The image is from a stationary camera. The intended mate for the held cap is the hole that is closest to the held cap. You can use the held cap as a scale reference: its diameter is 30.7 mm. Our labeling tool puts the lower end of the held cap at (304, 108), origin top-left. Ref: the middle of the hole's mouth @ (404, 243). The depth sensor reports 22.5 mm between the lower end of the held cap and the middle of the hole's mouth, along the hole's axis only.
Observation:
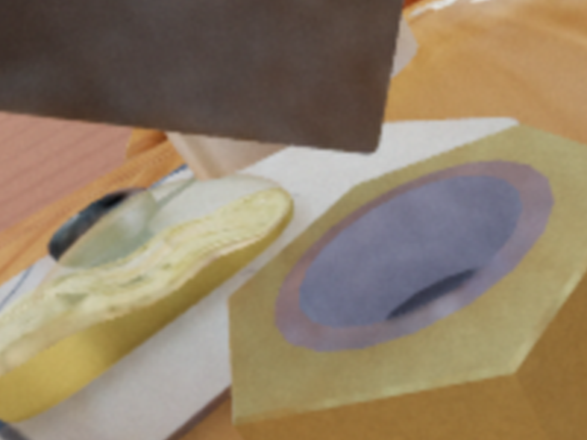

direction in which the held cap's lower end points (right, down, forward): [0.49, 0.80, 0.35]
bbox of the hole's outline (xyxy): [299, 175, 520, 328]
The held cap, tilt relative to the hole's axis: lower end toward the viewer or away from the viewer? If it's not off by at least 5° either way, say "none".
none
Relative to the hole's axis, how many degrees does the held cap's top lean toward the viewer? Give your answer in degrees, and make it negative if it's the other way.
-1
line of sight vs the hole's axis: 64°
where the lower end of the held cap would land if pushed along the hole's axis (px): (386, 252)
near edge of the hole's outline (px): (438, 299)
